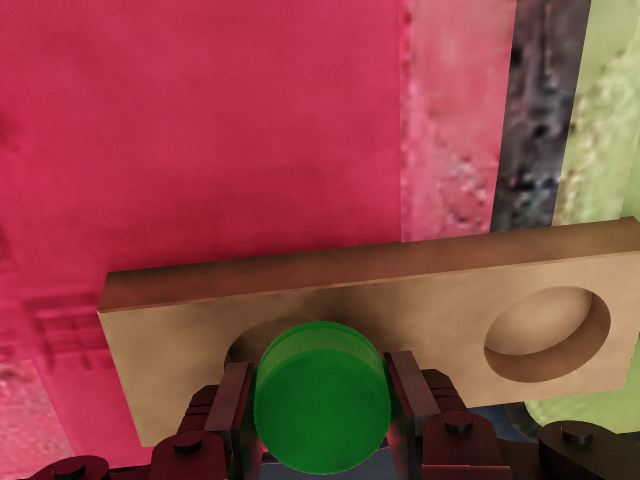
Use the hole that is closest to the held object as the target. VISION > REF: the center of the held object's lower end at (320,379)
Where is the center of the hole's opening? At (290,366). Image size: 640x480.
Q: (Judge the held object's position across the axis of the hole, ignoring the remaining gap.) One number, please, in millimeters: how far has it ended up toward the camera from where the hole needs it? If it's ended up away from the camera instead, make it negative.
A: +1.3 mm
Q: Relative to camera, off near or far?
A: Near
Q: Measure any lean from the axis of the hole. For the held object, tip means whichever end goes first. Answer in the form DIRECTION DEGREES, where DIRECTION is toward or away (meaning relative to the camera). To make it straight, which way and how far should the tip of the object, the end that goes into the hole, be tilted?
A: toward 20
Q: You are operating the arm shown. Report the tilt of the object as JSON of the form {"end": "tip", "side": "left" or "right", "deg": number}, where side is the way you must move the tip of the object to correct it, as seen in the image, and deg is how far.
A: {"end": "tip", "side": "left", "deg": 3}
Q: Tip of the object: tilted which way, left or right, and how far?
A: 3° to the right
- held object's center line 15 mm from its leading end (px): (322,411)
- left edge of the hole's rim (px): (224,374)
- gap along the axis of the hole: 6.7 mm
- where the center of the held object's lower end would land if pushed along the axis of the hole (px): (318,359)
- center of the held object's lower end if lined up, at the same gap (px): (291,386)
